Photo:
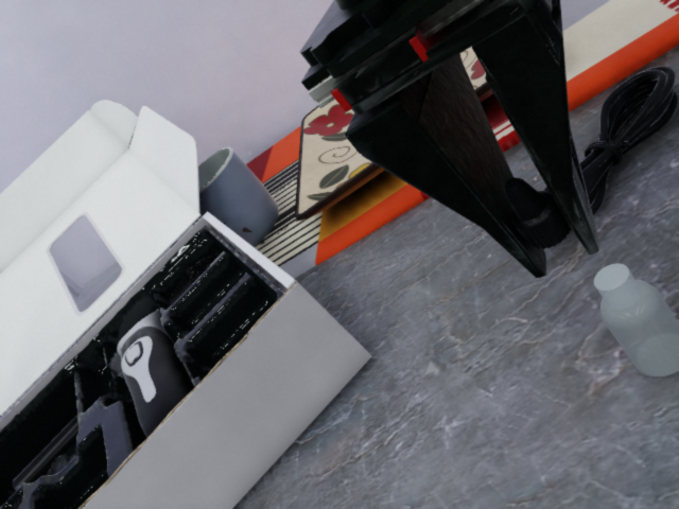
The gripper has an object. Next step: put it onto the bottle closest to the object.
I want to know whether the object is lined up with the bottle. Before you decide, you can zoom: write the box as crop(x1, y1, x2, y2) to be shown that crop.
crop(459, 110, 679, 330)
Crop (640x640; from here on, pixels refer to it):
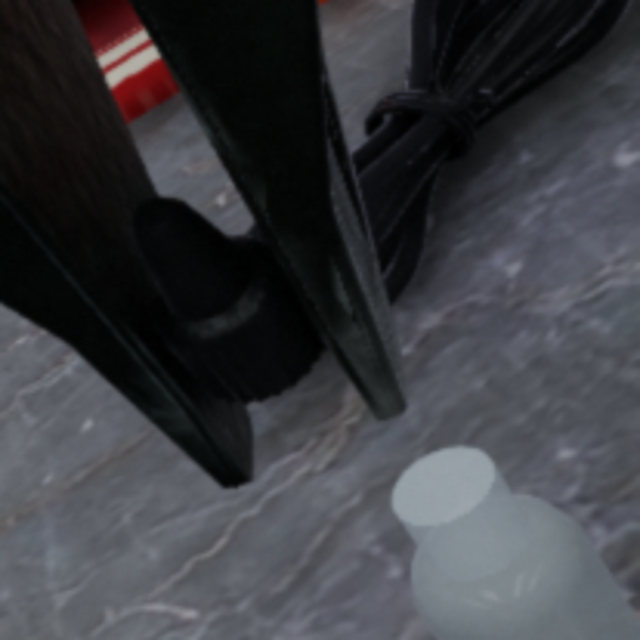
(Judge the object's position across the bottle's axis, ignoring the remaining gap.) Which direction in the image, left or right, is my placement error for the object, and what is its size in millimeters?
Left, 7 mm
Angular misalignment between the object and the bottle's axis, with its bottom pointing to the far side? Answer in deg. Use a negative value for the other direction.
11
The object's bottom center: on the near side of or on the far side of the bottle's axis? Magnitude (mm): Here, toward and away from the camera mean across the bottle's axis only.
8 mm to the far side
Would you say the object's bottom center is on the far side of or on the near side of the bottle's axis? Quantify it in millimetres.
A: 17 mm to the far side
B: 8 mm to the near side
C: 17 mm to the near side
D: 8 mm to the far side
D
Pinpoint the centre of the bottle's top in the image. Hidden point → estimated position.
[442, 485]
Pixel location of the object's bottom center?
[262, 347]
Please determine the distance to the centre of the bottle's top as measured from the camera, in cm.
23.1 cm
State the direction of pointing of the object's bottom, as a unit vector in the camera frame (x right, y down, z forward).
[0.64, 0.52, 0.57]
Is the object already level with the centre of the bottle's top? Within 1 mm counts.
No
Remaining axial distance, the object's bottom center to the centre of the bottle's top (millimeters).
23 mm
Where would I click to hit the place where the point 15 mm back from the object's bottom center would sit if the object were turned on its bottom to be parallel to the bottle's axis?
[196, 253]
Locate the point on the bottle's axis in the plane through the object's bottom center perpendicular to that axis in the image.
[347, 344]
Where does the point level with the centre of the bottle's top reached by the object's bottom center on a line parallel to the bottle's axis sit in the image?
[357, 482]
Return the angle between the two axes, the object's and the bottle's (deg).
11
